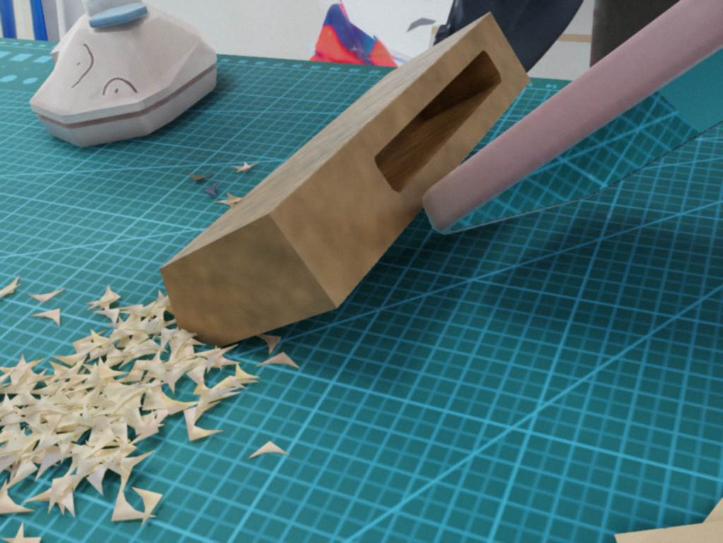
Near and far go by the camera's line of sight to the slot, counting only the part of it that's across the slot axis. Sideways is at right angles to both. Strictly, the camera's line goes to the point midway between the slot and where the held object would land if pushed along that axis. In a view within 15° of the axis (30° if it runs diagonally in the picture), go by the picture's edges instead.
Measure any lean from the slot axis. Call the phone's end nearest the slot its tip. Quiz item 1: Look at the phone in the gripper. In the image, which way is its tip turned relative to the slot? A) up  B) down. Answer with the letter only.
B
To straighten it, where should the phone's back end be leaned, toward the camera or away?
It should be leaned away from the camera.
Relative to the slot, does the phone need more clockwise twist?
No.
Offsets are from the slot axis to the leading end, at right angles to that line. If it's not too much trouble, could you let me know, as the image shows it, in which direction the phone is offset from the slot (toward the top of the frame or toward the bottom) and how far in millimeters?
Toward the bottom of the frame, 30 mm
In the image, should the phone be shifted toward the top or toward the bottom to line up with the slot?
Toward the top
